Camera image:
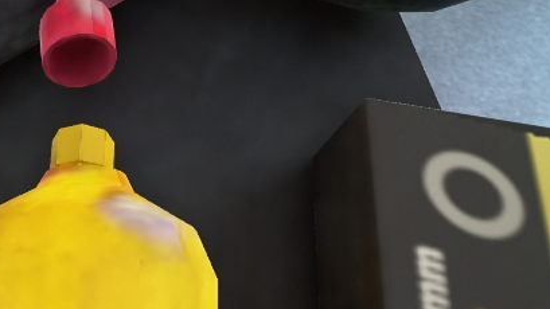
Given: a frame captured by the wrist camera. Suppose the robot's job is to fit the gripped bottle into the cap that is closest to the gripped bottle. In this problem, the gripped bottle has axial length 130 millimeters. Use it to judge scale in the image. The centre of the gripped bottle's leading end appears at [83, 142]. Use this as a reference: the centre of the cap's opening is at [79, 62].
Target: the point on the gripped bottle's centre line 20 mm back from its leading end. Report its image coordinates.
[77, 218]

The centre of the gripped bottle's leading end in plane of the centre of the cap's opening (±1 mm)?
no

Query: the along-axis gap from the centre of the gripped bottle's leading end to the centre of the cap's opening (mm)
24.6

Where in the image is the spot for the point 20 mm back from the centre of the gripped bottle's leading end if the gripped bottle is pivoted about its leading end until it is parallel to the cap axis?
[88, 218]

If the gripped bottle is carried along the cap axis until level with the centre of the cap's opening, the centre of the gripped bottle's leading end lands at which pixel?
[76, 56]

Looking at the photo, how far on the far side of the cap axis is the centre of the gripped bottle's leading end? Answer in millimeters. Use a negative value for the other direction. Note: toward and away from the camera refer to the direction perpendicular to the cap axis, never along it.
-1.9

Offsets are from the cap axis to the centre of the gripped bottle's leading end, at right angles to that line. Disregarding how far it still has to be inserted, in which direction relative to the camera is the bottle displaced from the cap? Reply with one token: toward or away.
toward

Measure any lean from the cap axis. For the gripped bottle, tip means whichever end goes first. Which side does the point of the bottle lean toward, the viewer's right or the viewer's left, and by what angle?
The viewer's right, 7°

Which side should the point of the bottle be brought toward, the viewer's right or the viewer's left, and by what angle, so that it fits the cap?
The viewer's left, 7°

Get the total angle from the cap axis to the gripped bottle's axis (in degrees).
7

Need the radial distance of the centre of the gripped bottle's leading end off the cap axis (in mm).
2.0
